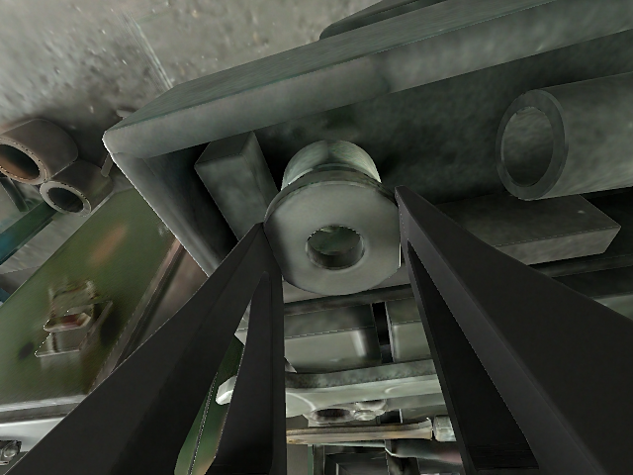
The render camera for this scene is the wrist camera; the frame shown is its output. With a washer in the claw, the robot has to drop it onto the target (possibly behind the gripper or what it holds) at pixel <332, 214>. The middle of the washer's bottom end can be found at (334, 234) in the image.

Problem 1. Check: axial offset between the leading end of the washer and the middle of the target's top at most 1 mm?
no
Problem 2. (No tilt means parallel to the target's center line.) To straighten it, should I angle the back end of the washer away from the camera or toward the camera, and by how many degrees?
Away from the camera, 3 degrees
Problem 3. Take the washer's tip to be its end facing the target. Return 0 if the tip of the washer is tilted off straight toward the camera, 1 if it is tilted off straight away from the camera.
1
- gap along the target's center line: 13.5 mm
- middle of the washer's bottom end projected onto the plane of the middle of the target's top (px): (331, 210)
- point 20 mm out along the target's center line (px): (335, 253)
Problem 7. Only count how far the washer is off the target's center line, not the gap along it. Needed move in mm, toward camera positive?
-2.0 mm
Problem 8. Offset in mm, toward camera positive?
2.0 mm
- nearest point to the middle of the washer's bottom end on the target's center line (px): (334, 239)
